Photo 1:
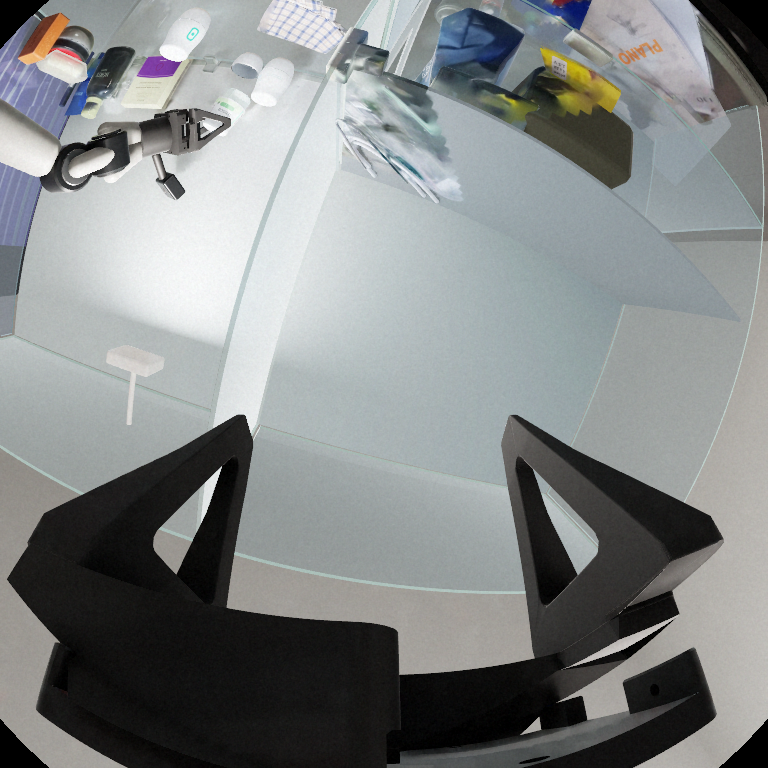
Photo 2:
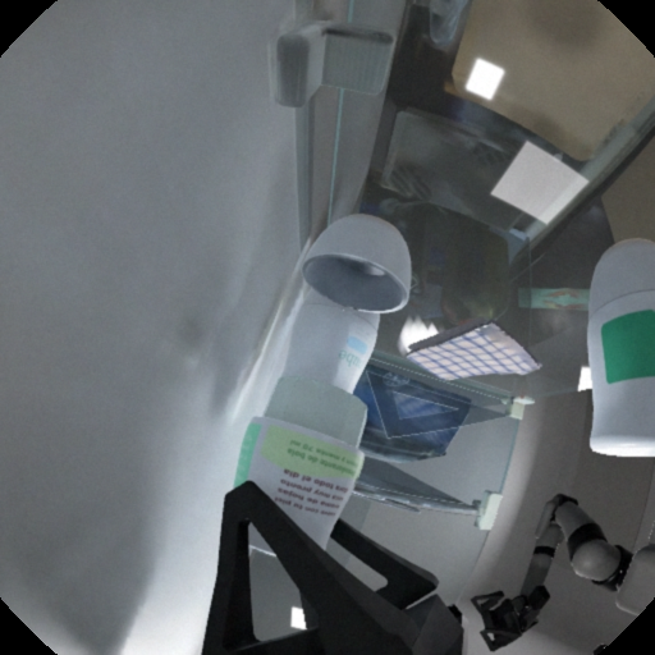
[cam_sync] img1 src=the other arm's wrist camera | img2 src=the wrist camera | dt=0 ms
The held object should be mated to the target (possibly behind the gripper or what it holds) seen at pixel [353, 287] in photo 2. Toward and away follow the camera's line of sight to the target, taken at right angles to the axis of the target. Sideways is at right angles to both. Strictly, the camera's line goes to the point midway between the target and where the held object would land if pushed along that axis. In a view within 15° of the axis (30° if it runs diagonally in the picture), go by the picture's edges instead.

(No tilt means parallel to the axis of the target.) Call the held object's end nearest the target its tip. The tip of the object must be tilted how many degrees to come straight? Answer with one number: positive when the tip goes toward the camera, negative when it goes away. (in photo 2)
+12.1°
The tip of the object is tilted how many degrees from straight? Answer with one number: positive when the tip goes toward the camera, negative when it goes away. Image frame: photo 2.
-12.1°
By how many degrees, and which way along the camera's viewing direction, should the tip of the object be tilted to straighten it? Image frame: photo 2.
12.1° toward the camera
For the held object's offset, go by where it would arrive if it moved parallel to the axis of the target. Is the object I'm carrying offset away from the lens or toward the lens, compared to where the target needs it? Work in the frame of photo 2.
It's offset away from the lens.
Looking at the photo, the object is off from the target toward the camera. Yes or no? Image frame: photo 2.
No
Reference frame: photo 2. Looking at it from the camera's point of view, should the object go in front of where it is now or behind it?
front
